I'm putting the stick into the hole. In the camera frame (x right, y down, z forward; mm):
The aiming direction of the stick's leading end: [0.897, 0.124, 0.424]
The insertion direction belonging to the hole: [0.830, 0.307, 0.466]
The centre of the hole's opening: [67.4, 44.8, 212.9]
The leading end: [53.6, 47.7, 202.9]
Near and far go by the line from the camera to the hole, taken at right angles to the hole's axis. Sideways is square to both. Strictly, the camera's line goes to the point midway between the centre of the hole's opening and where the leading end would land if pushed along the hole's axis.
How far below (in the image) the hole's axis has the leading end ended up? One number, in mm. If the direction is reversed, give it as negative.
8

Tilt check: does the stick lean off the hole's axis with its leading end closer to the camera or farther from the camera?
closer

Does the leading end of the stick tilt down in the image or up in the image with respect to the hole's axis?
up
